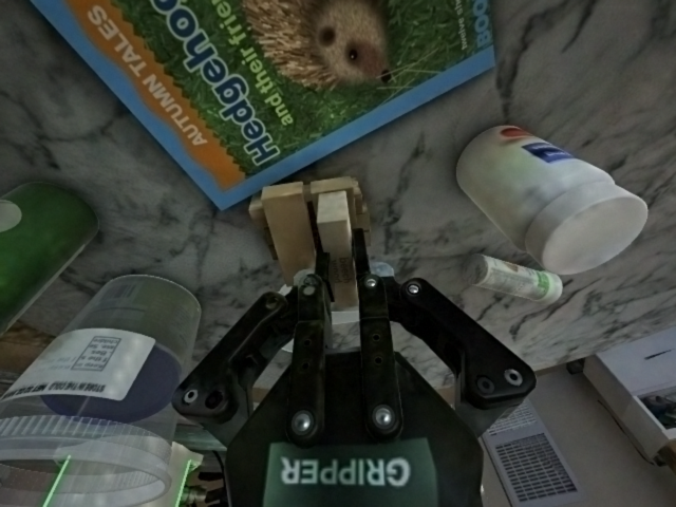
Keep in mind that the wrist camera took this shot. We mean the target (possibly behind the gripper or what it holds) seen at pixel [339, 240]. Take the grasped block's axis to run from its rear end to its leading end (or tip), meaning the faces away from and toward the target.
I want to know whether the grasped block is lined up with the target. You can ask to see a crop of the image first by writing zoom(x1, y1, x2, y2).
zoom(260, 110, 480, 330)
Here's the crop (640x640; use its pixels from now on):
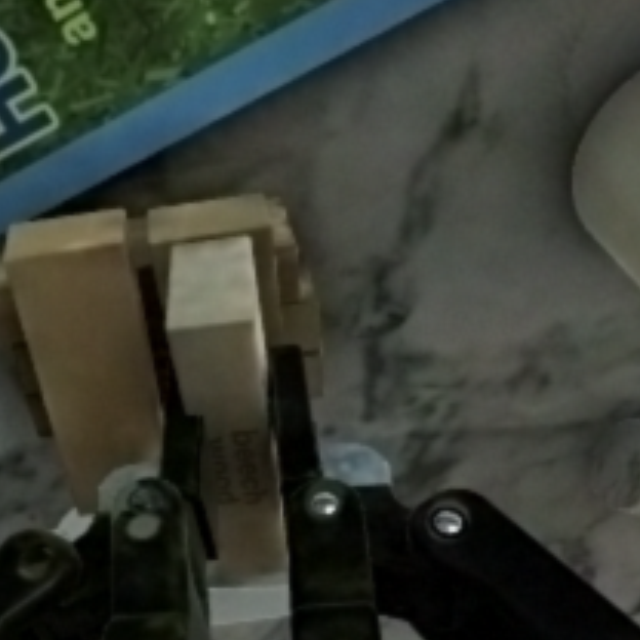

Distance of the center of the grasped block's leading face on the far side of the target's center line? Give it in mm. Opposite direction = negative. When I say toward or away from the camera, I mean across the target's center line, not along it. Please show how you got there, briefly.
Leading end at [235, 383], target at [232, 381]
Gap along the axis ≈ 6.7 mm
Pushed straight on, it lands at [232, 365]
Its miss has a component of 15.7 px to the near side
Scale that way ≈ 3.52 px/mm
Offset = 15.7 / 3.52 = 4.5 mm
So: -4.5

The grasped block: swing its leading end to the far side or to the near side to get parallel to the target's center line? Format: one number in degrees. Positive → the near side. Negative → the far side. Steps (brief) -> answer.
Leading end at [235, 383]
20 mm back along its center line: [235, 450]
If it were straight, that would be at [245, 443]
The difference has a component of 5.7 px to the far side
At about 3.69 px/mm, that's 5.7 / 3.69 = 1.5 mm
Its rear end leans asin(1.5 / 20) = 4° that way, so its leading end points to the near side
So: -4

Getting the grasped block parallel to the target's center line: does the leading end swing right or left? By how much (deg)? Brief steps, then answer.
Leading end at [235, 383]
20 mm back along its center line: [235, 450]
If it were straight, that would be at [245, 443]
The difference has a component of 11.3 px left
At about 4.97 px/mm, that's 11.3 / 4.97 = 2.3 mm
Its rear end leans asin(2.3 / 20) = 7° that way, so its leading end points right
So: 7° left

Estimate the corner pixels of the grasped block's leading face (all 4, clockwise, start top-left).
[170, 243], [250, 234], [284, 489], [223, 494]

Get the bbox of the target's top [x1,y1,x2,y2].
[145, 221, 300, 504]

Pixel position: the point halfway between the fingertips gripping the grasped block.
[239, 384]

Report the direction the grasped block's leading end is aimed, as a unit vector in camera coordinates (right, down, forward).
[0.00, -0.71, 0.71]
